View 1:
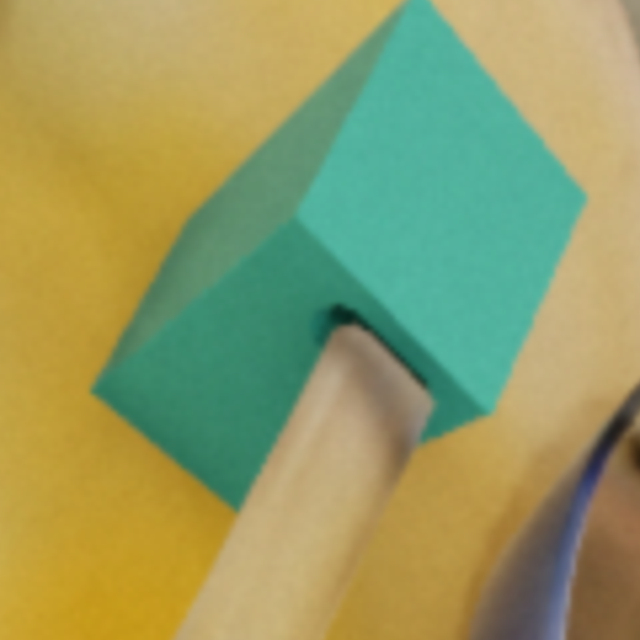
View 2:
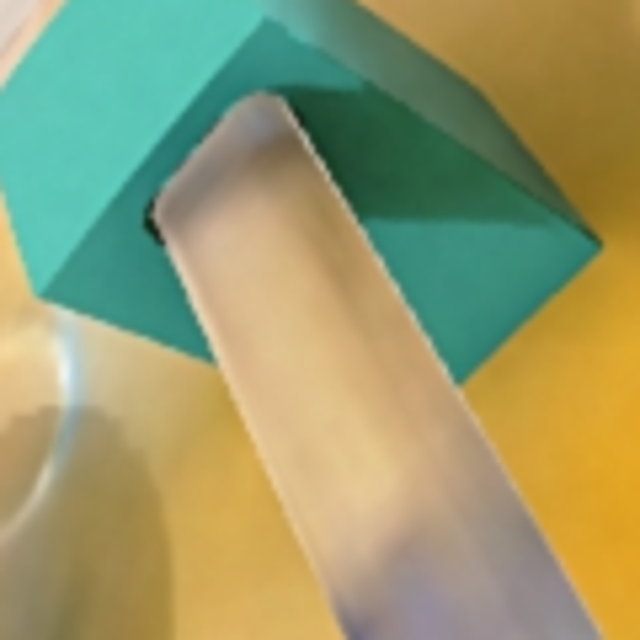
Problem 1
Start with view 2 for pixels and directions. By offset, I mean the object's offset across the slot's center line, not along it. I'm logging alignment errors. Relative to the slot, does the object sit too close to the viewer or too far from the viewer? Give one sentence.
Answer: It sits too close to the viewer.
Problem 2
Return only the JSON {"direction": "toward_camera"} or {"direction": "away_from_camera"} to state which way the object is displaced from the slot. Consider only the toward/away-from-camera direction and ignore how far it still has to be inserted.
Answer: {"direction": "toward_camera"}
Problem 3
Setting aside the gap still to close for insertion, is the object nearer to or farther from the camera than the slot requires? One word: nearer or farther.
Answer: nearer
